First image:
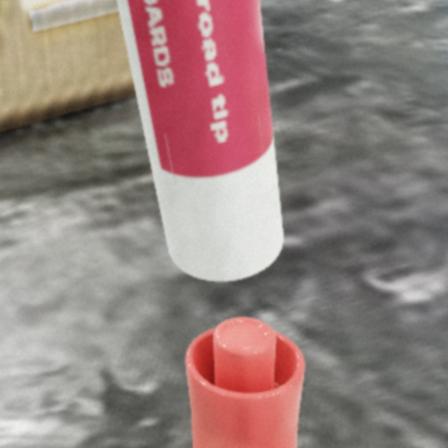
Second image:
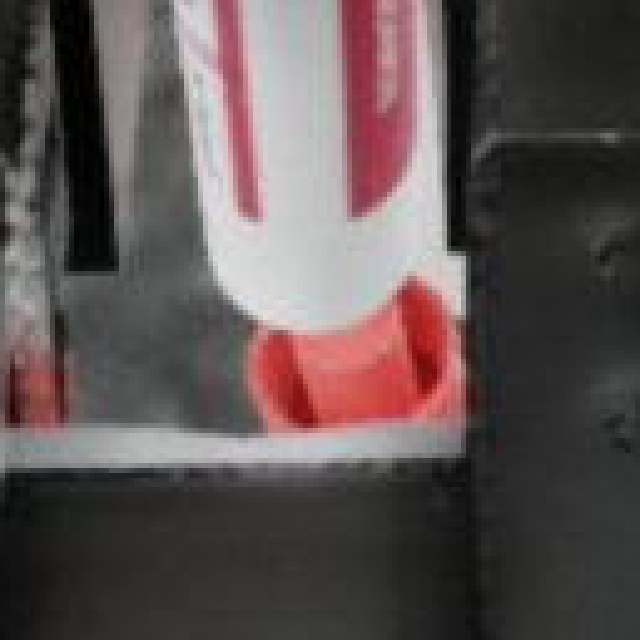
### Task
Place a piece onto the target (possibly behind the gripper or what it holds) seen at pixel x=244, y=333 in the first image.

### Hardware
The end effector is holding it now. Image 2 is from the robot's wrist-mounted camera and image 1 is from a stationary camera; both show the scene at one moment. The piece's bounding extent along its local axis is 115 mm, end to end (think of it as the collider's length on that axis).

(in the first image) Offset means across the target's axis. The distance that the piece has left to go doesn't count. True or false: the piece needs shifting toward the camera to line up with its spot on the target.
False
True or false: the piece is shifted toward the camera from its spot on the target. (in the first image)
True
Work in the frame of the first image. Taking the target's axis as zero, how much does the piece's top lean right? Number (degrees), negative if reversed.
-6.1
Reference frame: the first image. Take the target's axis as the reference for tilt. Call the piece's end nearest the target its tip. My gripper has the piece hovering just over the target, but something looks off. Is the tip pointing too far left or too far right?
Too far right.
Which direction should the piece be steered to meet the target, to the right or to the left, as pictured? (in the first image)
It should be steered to the right.
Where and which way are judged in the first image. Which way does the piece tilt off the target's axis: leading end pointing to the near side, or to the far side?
Far side
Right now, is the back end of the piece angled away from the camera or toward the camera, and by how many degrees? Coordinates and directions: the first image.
Toward the camera, 10.4 degrees
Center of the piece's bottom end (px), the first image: [225, 244]
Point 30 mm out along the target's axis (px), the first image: [244, 162]
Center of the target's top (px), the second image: [344, 322]
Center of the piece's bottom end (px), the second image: [312, 238]
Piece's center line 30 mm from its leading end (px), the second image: [300, 56]
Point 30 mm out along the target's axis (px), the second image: [283, 111]
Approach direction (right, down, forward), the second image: [0.14, 0.73, 0.66]
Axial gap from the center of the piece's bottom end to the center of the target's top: 16.9 mm
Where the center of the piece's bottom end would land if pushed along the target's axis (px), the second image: [345, 352]
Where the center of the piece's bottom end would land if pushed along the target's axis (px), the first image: [226, 337]
